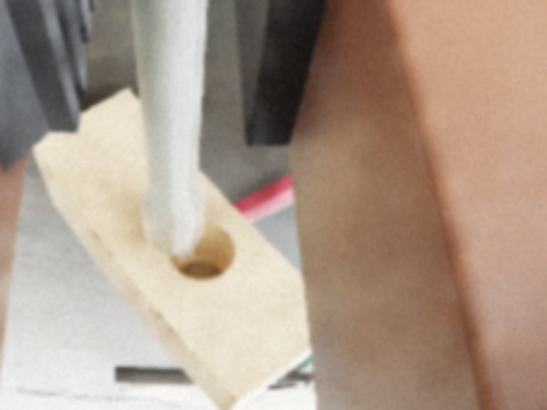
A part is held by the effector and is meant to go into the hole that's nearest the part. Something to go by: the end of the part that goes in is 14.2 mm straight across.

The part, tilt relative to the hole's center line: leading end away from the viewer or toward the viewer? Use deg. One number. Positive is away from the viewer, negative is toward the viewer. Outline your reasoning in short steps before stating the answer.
If it were straight, the part would be seen about 20° from end-on
It's seen about 18° from end-on
Its tail end leans 20 - 18 = 2° toward the viewer, so its leading end points away from the viewer
Answer: +2

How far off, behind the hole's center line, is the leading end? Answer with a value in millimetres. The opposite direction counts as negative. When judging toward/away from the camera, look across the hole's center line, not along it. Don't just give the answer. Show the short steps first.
Leading end at [173, 229], hole at [201, 250]
Gap along the axis ≈ 4.7 mm
Pushed straight in, it lands at [173, 235]
Its miss has a component of 15.4 px away from the viewer
Scale that way ≈ 3.42 px/mm
Offset = 15.4 / 3.42 = 4.5 mm
Answer: +4.5
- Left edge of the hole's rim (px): [168, 250]
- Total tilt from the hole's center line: 2 degrees
